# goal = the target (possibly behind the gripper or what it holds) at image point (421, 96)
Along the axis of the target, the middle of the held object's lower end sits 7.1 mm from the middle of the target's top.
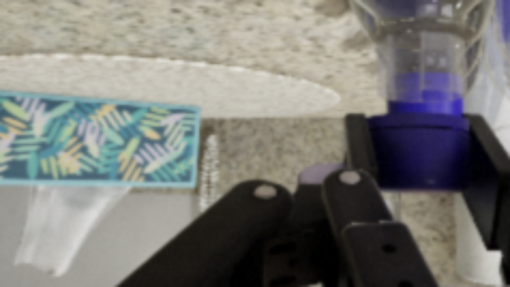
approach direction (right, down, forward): [0.02, -0.97, 0.22]
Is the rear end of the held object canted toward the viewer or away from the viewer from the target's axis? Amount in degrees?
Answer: 3° toward
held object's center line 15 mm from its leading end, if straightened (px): (415, 174)
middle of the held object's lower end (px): (414, 121)
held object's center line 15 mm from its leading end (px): (415, 174)
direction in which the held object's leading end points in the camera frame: [0.02, -0.96, 0.28]
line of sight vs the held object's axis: 81°
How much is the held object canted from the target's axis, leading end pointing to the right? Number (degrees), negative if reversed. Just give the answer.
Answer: 0
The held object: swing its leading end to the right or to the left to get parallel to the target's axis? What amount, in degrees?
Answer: 0°
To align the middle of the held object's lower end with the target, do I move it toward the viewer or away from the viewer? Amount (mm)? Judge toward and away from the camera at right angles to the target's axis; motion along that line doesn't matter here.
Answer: Hard to tell from this view: somewhere between 11.0 mm toward and 7.0 mm away. A closer look or another angle would help.
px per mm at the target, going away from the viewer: 0.5
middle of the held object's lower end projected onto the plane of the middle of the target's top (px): (414, 97)
